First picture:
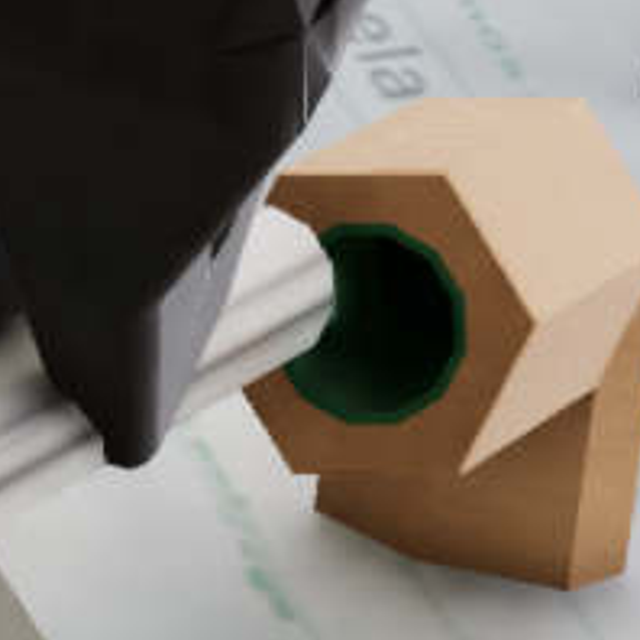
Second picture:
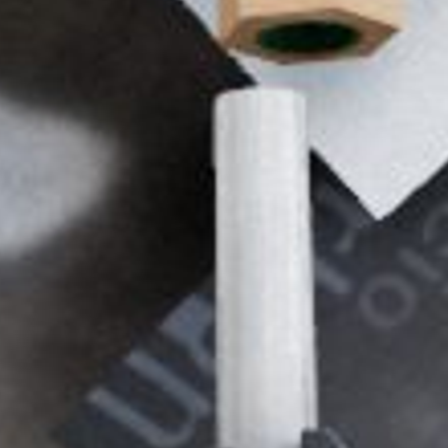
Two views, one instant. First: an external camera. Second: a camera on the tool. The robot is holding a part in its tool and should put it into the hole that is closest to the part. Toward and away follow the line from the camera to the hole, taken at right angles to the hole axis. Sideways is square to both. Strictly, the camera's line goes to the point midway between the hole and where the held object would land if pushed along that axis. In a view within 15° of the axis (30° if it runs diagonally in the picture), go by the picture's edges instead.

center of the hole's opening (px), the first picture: [367, 324]
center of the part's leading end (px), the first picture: [255, 286]
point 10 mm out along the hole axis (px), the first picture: [325, 348]
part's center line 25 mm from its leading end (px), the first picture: [143, 346]
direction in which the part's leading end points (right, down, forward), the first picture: [0.20, -0.17, 0.96]
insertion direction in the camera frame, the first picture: [0.20, -0.18, 0.96]
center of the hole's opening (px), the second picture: [308, 38]
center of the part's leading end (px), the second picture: [260, 100]
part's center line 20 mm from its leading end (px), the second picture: [264, 282]
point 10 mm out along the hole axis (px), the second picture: [311, 123]
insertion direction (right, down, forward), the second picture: [-0.02, -0.96, 0.26]
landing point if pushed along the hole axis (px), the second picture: [259, 33]
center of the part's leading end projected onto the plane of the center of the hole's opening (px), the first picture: [289, 268]
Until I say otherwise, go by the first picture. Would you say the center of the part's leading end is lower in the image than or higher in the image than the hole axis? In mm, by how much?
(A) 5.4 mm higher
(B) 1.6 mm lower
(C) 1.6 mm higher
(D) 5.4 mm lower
A
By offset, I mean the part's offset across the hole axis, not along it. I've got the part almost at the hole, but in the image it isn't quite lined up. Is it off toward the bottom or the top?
top
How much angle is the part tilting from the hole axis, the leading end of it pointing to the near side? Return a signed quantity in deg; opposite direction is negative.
-0.3
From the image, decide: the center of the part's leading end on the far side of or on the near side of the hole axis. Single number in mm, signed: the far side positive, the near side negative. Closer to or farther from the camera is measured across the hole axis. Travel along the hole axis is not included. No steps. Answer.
2.7
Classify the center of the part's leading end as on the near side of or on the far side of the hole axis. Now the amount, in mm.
2.7 mm to the far side
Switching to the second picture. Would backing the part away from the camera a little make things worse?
No
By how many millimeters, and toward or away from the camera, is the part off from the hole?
2.2 mm toward the camera.
